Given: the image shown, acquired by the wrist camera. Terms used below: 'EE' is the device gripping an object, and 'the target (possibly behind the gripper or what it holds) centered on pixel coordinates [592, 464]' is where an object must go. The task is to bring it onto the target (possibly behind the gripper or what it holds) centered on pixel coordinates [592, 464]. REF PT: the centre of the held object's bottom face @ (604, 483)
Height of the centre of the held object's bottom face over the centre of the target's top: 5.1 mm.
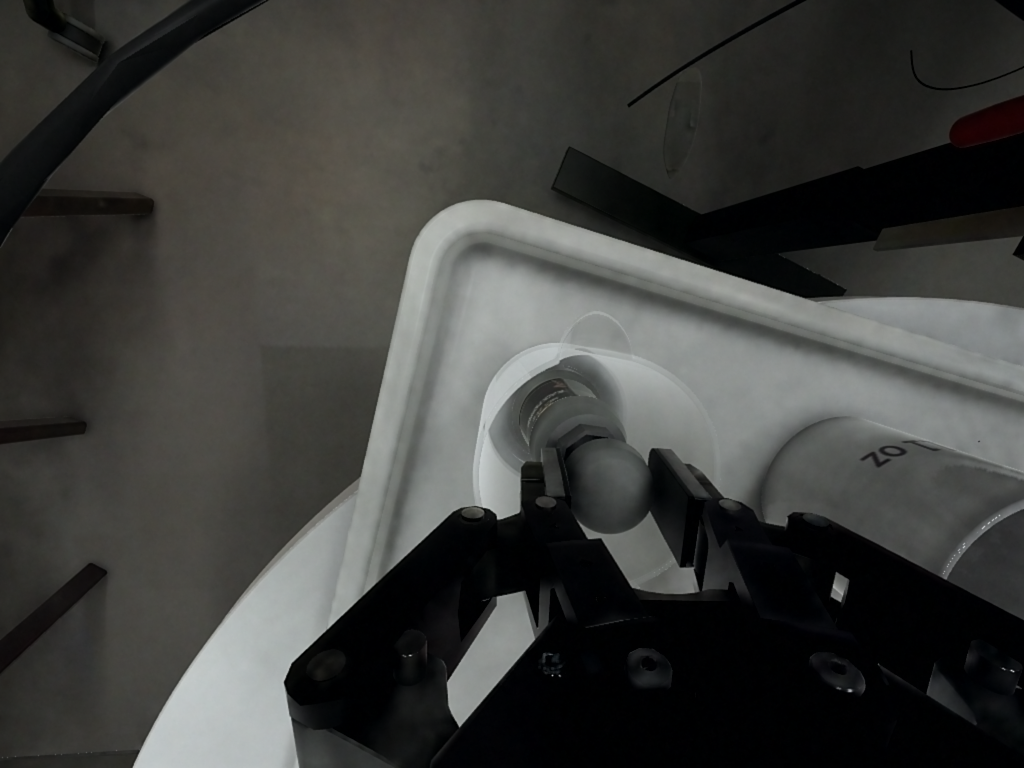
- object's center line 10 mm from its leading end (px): (610, 492)
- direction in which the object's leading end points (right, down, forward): [0.00, -0.07, 1.00]
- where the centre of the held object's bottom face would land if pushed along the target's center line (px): (600, 477)
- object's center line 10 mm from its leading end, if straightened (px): (613, 495)

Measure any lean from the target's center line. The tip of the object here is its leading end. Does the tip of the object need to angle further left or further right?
Further left

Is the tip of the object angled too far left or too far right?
Too far right

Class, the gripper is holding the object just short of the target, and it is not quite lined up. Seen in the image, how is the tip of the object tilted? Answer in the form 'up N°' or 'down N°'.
down 7.1°

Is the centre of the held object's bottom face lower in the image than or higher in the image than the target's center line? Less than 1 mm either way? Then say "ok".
lower
